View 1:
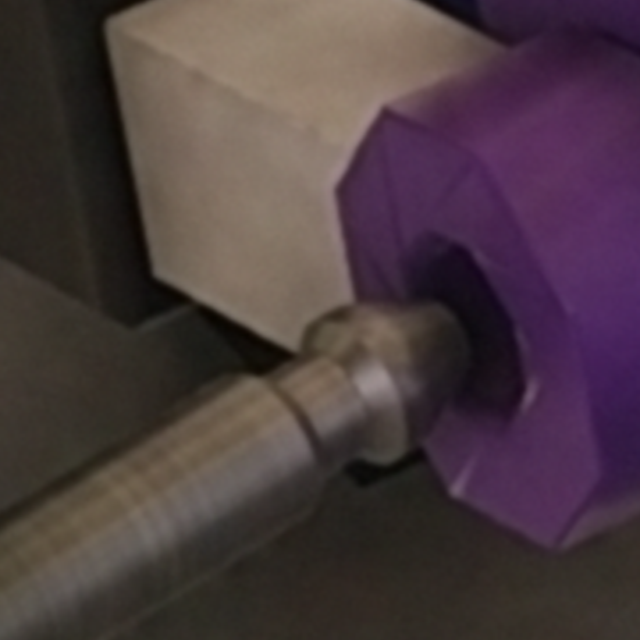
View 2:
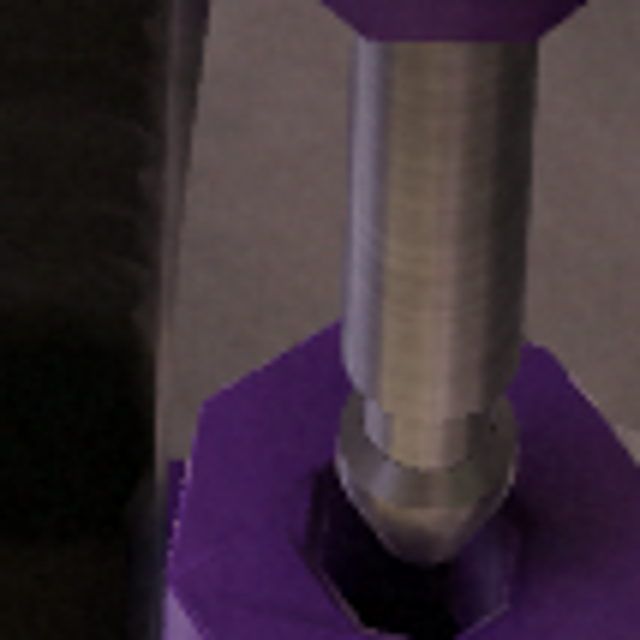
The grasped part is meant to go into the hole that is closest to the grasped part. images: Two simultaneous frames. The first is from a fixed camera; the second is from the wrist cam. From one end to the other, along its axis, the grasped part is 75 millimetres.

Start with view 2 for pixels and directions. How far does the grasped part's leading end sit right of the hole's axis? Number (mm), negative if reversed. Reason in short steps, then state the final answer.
Leading end at (424, 527), hole at (419, 539)
Gap along the axis ≈ 1.1 mm
Pushed straight in, it lands at (421, 542)
Its miss has a component of 2.1 px right
Scale that way ≈ 22.14 px/mm
Offset = 2.1 / 22.14 = 0.1 mm
Answer: 0.1
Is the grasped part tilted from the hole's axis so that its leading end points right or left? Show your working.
Leading end at (424, 527)
30 mm back along its center line: (444, 39)
If it were straight, that would be at (508, 76)
The difference has a component of 69.9 px left
At about 23.84 px/mm, that's 69.9 / 23.84 = 2.9 mm
Its rear end leans asin(2.9 / 30) = 6° that way, so its leading end points right
Answer: Right
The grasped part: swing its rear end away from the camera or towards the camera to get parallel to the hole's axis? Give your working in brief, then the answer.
Leading end at (424, 527)
30 mm back along its center line: (444, 39)
If it were straight, that would be at (508, 76)
The difference has a component of 24.7 px away from the camera
At about 19.49 px/mm, that's 24.7 / 19.49 = 1.3 mm
Its rear end leans asin(1.3 / 30) = 2° that way, so its leading end points towards the camera
Answer: Towards
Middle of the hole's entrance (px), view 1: (466, 328)
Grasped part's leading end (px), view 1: (446, 333)
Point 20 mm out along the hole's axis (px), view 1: (132, 489)
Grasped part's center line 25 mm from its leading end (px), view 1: (61, 570)
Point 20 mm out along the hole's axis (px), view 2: (474, 248)
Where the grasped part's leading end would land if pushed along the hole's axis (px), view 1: (464, 325)
